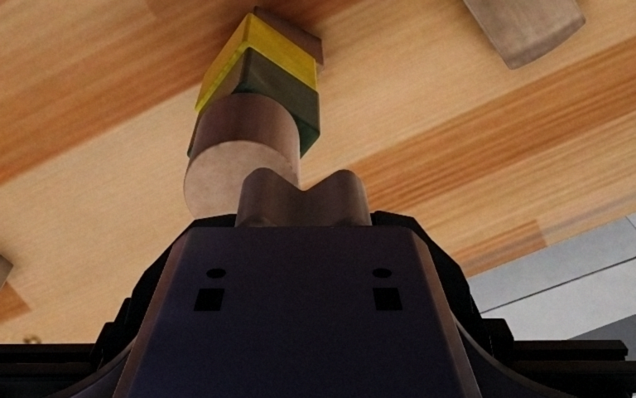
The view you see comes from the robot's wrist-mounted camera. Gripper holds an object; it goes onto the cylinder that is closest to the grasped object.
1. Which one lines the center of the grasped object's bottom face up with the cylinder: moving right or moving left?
left
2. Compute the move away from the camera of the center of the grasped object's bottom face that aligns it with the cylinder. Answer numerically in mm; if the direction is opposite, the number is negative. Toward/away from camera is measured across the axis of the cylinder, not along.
6.5
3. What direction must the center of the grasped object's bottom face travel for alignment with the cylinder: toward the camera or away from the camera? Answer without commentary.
away
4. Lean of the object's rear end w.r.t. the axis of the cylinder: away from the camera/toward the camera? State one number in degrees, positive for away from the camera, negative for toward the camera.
-7
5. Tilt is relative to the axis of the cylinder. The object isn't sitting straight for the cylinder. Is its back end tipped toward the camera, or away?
Toward
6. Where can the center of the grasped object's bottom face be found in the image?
(302, 223)
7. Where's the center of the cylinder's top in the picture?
(241, 193)
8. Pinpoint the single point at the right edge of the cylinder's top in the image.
(301, 197)
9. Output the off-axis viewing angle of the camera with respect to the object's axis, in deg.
26°
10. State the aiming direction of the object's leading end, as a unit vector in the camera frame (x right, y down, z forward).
[-0.02, -0.41, 0.91]
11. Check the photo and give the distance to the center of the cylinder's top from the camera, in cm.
18.6 cm
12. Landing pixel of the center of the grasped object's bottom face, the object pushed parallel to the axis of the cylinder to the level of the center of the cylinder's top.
(302, 174)
